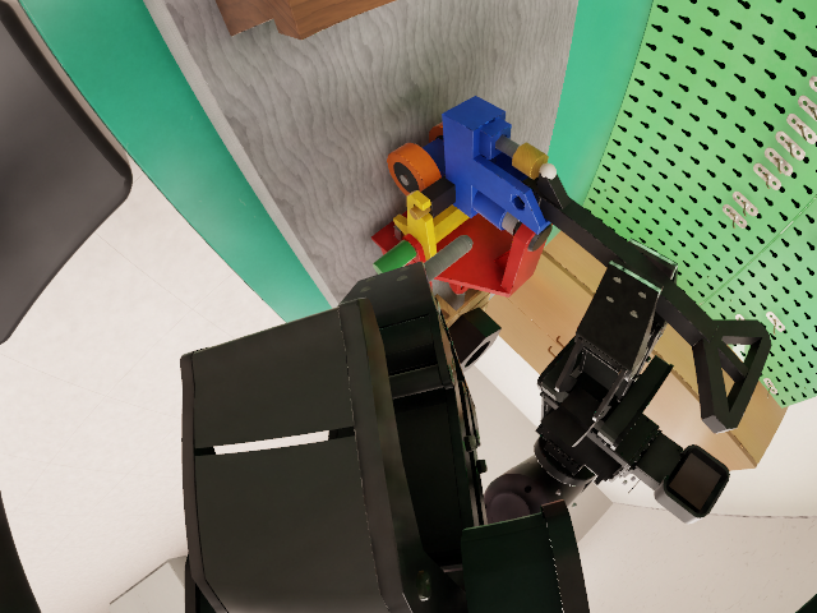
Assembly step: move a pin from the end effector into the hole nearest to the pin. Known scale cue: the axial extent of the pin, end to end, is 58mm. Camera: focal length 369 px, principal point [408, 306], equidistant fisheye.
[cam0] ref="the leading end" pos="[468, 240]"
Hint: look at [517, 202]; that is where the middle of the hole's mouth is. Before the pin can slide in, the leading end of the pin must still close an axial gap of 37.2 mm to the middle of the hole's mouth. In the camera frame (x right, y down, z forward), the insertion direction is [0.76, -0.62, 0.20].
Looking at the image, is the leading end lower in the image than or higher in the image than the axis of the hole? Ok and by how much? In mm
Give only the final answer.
Higher, 0.3 mm
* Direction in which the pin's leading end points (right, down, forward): [0.75, -0.60, 0.28]
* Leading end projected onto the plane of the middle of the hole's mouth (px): [520, 199]
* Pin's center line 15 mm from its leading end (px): [445, 258]

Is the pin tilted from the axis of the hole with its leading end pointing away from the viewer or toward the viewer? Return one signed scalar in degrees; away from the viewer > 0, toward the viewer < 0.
4.7
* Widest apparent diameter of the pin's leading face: 16 px
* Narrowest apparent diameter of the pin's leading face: 8 px

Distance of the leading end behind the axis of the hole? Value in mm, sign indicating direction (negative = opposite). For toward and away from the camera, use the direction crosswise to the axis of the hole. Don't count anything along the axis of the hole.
-3.6

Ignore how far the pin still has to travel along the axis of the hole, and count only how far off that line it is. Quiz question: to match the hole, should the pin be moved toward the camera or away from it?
Away from it

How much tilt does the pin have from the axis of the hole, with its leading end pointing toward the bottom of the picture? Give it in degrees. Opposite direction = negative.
0.4
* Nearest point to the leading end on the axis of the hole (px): [466, 242]
